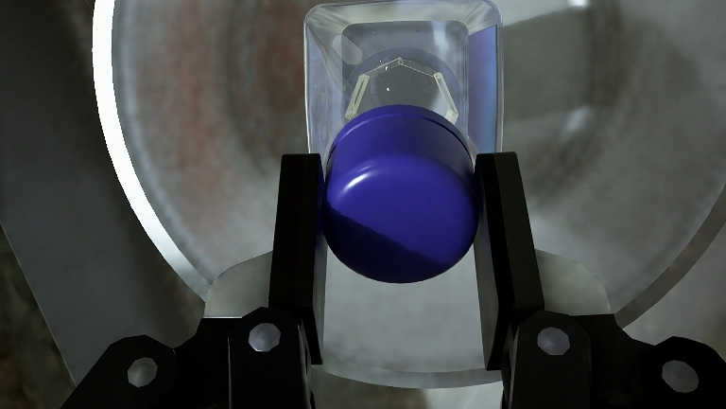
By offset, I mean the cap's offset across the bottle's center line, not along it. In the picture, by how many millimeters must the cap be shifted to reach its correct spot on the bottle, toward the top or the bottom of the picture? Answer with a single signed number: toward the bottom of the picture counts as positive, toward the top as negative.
-10.9 mm
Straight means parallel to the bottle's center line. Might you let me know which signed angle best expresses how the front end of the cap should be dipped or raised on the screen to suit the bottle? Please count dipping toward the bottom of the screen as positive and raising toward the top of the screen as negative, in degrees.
+22.6°
